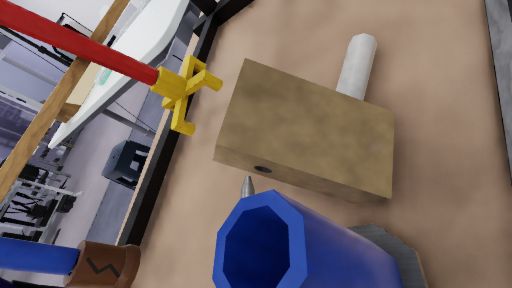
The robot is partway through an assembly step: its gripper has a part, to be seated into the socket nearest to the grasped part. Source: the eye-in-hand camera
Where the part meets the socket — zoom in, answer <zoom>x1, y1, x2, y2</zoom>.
<zoom>200, 130, 300, 230</zoom>
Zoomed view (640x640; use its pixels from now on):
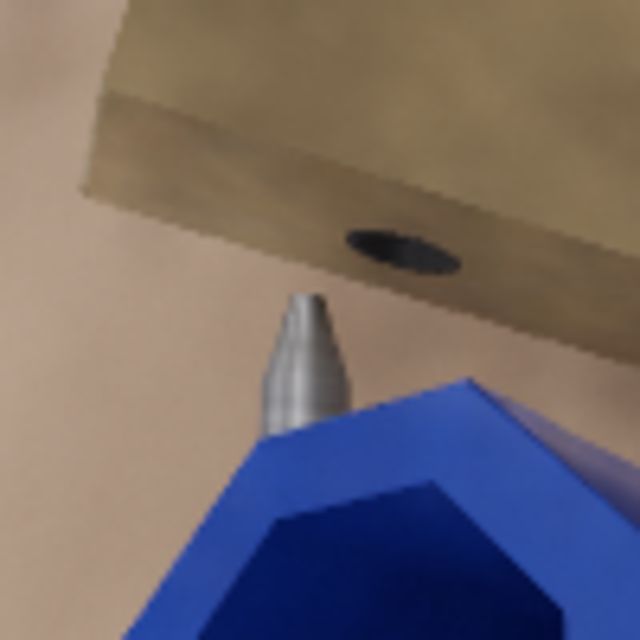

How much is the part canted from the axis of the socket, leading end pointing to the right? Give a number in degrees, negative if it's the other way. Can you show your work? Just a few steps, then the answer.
Leading end at [307, 296]
10 mm back along its center line: [305, 424]
If it were straight, that would be at [274, 419]
The difference has a component of 31.1 px to the right
At about 12.96 px/mm, that's 31.1 / 12.96 = 2.4 mm
Its back end leans asin(2.4 / 10) = 14° that way, so its leading end points to the left
Final answer: -14

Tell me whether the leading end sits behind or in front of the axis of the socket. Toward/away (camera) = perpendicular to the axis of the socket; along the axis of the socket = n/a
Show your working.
Leading end at [307, 296], socket at [402, 252]
Gap along the axis ≈ 3.1 mm
Pushed straight in, it lands at [317, 260]
Its miss has a component of 28.8 px away from the viewer
Scale that way ≈ 3.54 px/mm
Offset = 28.8 / 3.54 = 8.1 mm
Final answer: Behind
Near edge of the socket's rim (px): [407, 238]
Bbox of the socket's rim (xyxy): [354, 233, 451, 271]
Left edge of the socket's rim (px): [353, 240]
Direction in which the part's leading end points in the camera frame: [0.01, -0.95, 0.32]
